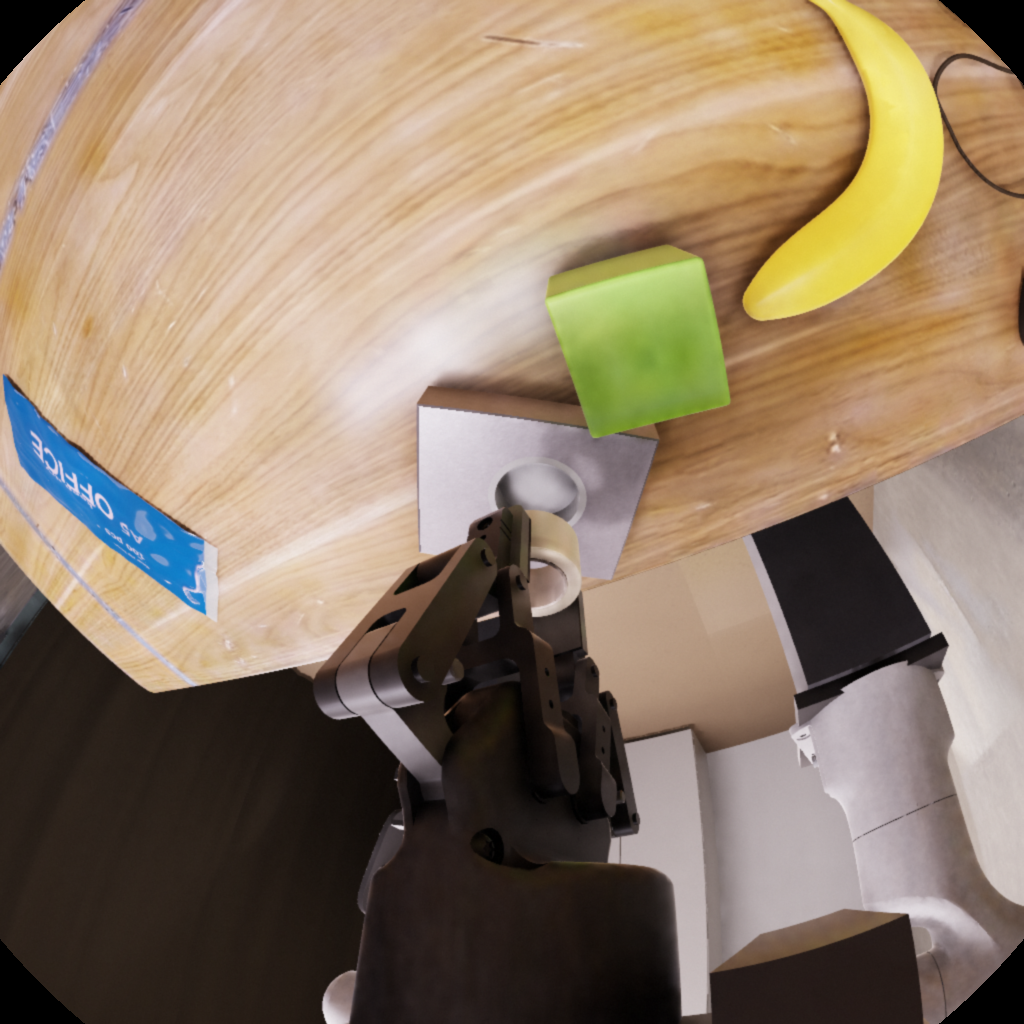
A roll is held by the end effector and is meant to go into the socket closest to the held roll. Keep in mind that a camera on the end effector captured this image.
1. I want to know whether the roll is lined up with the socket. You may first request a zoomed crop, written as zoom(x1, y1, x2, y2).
zoom(450, 400, 680, 630)
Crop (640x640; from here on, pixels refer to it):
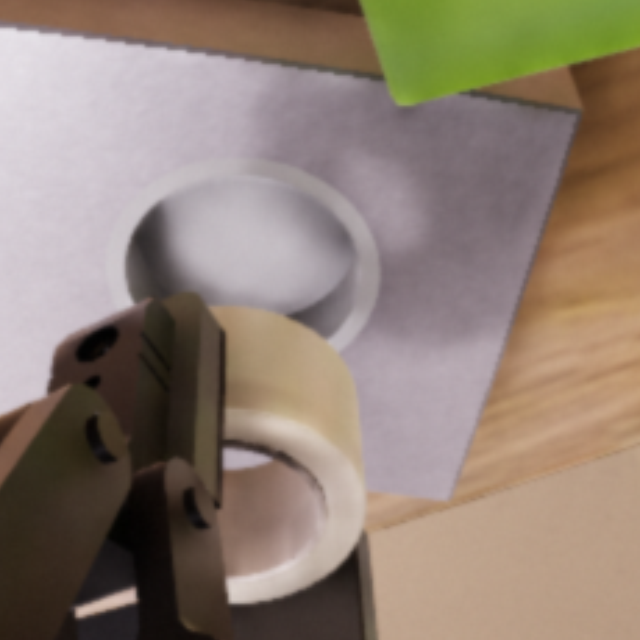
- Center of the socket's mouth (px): (242, 276)
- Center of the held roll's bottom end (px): (227, 407)
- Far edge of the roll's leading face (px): (219, 497)
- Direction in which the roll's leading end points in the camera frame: [0.05, -0.61, 0.79]
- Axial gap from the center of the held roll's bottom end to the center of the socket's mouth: 33 mm
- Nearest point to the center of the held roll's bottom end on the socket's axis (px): (230, 404)
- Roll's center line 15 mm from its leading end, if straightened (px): (220, 476)
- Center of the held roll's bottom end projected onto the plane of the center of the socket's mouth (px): (240, 278)
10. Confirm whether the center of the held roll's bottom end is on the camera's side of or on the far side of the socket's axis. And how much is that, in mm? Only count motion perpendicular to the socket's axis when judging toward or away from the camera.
1 mm to the far side
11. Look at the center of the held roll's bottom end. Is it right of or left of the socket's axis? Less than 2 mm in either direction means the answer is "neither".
neither
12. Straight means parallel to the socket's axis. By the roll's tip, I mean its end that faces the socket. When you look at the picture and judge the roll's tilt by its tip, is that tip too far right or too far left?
The tip is too far left.
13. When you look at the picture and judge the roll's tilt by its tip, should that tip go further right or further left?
The tip should go further right.
